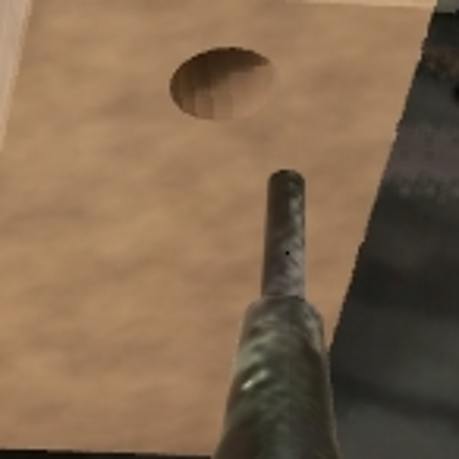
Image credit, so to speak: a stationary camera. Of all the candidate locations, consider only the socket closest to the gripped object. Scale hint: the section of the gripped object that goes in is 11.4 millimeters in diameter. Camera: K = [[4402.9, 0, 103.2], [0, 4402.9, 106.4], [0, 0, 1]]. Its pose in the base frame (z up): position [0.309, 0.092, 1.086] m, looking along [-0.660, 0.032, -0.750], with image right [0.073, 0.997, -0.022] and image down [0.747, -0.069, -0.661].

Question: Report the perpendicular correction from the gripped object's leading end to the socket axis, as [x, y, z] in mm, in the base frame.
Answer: [0.0, -5.8, 1.4]
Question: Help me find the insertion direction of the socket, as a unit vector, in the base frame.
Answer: [-1.00, 0.00, 0.00]
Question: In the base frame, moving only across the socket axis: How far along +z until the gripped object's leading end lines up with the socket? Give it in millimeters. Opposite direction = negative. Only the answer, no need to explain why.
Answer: 1.4
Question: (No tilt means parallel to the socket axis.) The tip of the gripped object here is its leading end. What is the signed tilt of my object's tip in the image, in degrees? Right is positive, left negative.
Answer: 6°
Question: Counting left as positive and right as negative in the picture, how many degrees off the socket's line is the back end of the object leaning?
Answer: 6°
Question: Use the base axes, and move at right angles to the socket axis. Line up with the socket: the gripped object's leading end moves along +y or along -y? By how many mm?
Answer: -y, 5.8 mm
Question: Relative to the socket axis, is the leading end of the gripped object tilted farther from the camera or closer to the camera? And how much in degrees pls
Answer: farther, 8°
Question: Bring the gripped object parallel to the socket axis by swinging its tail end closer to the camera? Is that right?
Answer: no
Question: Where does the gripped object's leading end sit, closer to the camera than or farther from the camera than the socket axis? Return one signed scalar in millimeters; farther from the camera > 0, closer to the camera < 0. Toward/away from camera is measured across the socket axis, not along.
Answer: 1.9
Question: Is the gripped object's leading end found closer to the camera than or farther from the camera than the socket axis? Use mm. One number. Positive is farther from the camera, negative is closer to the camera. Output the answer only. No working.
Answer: 1.9
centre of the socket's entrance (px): (224, 84)
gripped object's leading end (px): (286, 183)
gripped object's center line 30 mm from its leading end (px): (280, 368)
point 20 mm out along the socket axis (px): (240, 215)
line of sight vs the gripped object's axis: 42°
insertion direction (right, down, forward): [-0.07, -0.75, 0.66]
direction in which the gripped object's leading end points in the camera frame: [0.05, -0.66, 0.75]
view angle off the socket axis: 49°
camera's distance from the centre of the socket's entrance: 51.3 cm
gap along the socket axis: 14.6 mm
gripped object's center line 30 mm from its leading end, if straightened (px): (313, 390)
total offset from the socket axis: 5.9 mm
